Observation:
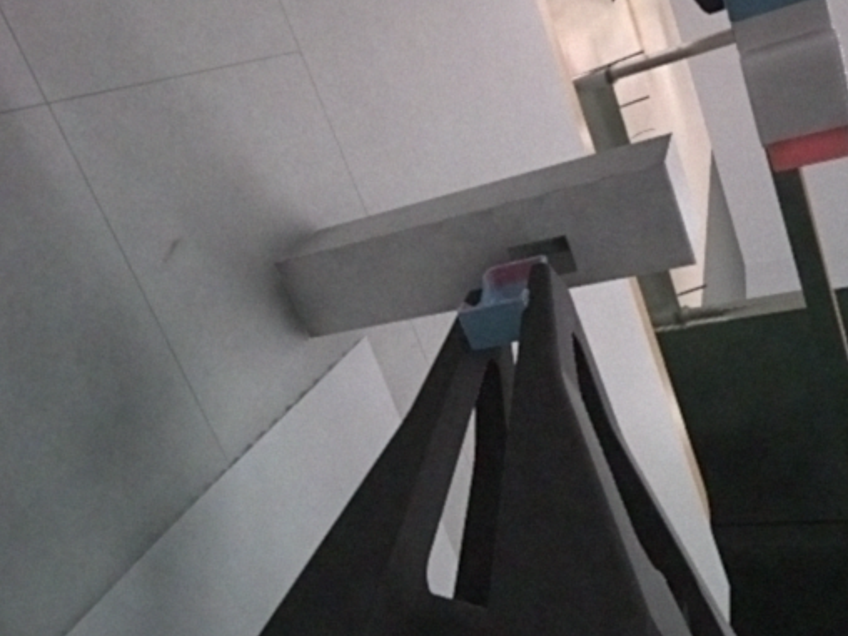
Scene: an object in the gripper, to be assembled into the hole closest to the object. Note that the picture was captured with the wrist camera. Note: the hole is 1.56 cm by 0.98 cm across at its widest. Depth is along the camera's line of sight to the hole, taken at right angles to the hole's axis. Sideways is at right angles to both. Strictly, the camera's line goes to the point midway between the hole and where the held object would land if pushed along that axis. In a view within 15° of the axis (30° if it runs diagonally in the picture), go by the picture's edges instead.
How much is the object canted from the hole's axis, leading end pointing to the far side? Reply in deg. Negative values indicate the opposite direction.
4
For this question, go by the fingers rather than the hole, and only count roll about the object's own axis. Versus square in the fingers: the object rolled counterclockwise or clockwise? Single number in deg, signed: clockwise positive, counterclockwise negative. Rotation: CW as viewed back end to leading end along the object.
1
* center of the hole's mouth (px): (541, 259)
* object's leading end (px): (523, 278)
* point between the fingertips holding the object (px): (518, 289)
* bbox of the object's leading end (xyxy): [487, 253, 559, 301]
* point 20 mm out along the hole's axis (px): (519, 300)
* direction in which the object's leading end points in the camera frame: [0.28, -0.30, 0.91]
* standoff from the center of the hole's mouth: 11.4 mm
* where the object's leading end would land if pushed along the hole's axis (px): (535, 256)
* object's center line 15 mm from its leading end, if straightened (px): (503, 311)
